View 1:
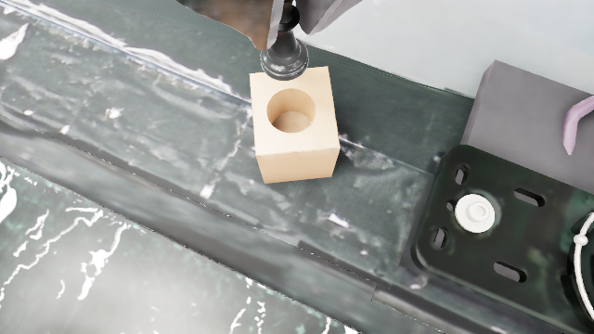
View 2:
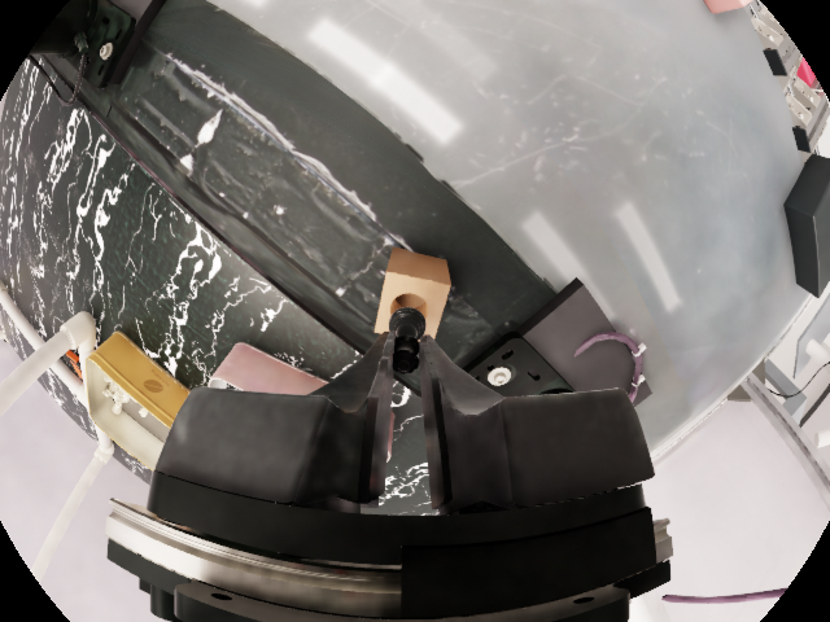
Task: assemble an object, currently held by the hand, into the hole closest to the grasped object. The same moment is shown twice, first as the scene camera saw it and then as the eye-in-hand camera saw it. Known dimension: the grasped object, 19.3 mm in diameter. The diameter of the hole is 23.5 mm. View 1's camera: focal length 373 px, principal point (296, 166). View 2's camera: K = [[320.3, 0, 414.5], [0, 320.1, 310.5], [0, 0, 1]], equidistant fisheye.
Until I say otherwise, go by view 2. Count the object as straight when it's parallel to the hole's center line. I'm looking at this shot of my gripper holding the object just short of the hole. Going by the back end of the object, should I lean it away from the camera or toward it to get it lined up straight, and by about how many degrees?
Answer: Away from the camera, 4°

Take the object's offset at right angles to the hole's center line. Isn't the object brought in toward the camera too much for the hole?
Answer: Yes

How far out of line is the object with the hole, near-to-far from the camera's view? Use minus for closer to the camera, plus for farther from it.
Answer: -7.9 mm

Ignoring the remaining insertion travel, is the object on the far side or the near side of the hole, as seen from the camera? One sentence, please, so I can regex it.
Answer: It is on the near side.
